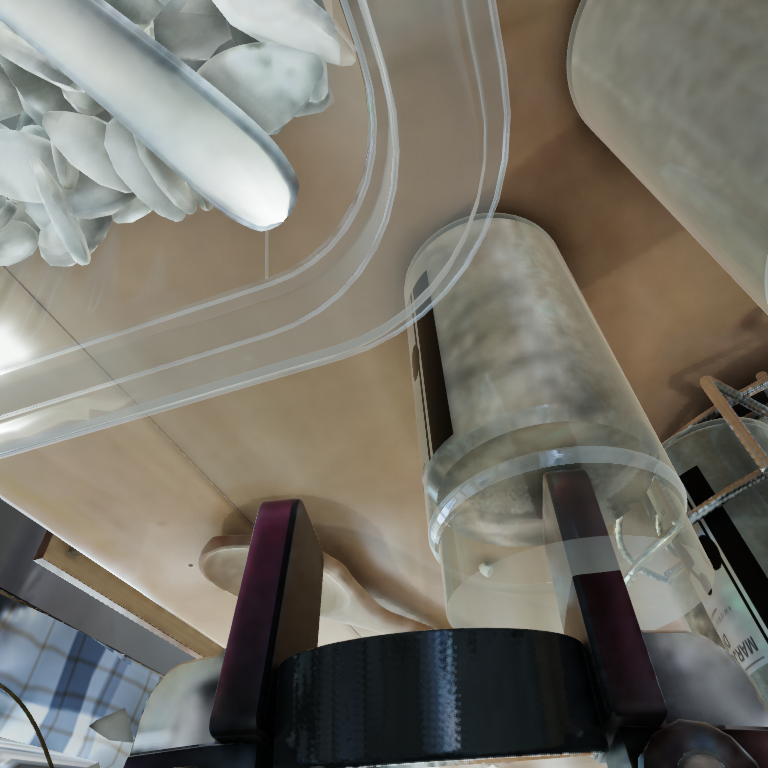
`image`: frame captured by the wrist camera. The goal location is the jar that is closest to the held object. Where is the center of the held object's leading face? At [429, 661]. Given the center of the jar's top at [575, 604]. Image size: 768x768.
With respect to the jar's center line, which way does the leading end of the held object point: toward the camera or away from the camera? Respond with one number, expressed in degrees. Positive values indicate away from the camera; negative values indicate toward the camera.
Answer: -10
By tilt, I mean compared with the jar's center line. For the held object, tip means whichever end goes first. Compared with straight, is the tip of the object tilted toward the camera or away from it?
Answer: The tip is tilted 10° toward the camera.
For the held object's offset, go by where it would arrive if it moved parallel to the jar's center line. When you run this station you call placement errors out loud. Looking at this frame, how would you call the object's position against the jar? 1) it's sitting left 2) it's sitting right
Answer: 1
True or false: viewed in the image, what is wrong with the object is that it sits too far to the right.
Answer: False
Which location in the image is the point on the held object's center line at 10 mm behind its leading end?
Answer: [437, 742]
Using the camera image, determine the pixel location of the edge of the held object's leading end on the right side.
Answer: [583, 647]
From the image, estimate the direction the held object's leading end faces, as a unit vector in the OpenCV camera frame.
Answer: [-0.05, -0.80, 0.60]
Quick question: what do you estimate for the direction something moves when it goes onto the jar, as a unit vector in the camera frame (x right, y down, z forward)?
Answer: [-0.04, -0.69, 0.73]
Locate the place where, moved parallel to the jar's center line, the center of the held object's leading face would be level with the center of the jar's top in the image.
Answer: [426, 624]
